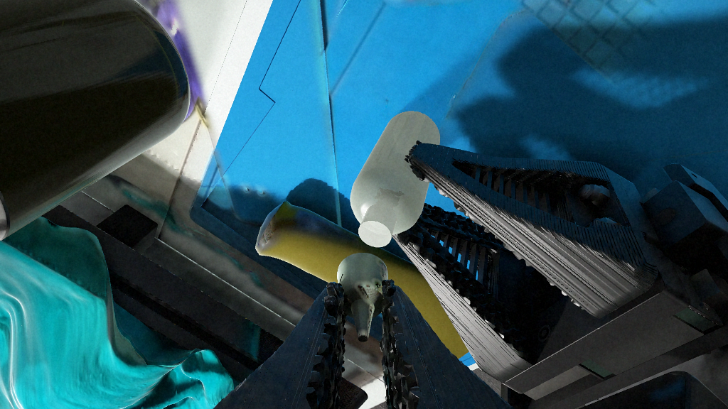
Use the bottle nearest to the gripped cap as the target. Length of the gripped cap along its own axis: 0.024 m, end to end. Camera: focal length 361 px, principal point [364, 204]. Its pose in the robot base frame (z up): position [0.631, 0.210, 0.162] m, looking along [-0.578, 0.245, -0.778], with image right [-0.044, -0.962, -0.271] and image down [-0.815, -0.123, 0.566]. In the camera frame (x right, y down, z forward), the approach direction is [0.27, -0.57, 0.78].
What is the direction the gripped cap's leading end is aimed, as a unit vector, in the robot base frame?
[-0.11, 0.28, -0.95]
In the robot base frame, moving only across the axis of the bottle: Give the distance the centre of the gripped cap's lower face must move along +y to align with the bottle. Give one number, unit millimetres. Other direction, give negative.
-0.1
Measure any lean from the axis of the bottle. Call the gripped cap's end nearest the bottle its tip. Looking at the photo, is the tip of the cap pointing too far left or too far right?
It's pointing too far left.
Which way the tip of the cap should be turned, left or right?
It should be turned to the right.
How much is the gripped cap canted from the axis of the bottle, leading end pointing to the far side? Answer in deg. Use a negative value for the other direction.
11
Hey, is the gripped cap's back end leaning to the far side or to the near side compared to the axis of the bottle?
near side
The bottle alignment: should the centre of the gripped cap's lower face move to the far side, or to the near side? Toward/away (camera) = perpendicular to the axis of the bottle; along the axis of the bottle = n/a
near side
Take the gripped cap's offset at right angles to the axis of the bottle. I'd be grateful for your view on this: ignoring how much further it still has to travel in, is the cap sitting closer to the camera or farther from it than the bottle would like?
farther
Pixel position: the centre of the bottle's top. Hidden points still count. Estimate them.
[374, 234]
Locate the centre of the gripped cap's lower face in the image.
[362, 273]
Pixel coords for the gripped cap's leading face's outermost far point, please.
[356, 291]
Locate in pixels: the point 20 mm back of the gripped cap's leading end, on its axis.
[362, 326]
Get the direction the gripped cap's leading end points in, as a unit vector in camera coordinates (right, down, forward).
[0.00, -0.48, 0.88]
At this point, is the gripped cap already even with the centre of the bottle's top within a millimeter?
no
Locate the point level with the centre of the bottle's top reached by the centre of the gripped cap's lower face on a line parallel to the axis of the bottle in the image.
[374, 241]
